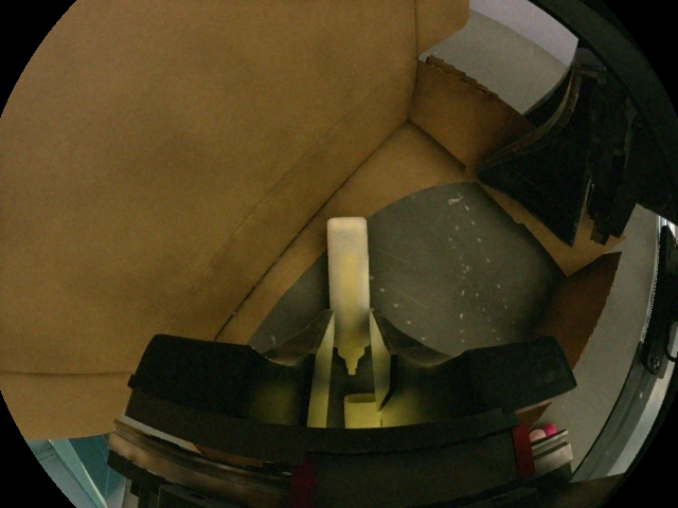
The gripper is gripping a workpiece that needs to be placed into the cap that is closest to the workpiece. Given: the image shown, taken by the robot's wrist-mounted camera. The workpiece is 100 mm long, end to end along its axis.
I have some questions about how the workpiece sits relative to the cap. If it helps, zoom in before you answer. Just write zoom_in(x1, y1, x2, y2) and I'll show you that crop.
zoom_in(300, 310, 420, 430)
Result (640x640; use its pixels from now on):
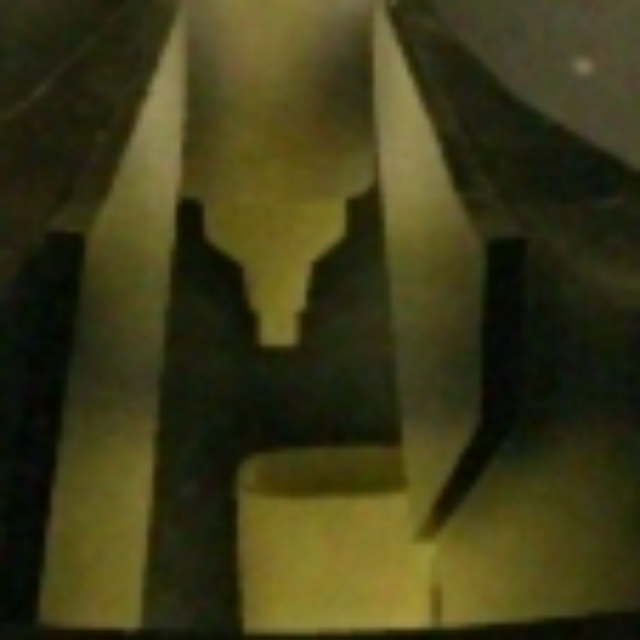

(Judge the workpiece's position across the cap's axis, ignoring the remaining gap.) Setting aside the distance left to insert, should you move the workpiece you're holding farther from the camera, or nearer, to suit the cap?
Nearer

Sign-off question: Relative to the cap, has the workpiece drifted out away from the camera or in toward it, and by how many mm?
Out away from the camera, 6.3 mm

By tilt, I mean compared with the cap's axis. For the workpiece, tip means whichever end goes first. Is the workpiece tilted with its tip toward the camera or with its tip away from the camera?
It's tilted 11° with its tip away from the camera.

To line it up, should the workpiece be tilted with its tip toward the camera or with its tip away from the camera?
Tilt it 11° with its tip toward the camera.

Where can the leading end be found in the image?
(278, 342)

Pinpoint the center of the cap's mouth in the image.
(335, 471)

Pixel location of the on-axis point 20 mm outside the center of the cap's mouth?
(332, 321)

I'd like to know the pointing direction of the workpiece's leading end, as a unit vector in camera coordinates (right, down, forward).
[0.04, 1.00, 0.06]

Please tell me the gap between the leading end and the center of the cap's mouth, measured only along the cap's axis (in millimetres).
15.3

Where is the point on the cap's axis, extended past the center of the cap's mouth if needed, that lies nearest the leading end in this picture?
(333, 357)

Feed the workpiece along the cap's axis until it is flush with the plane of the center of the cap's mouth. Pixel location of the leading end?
(281, 452)

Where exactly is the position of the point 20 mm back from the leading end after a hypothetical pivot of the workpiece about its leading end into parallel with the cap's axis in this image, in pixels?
(273, 188)
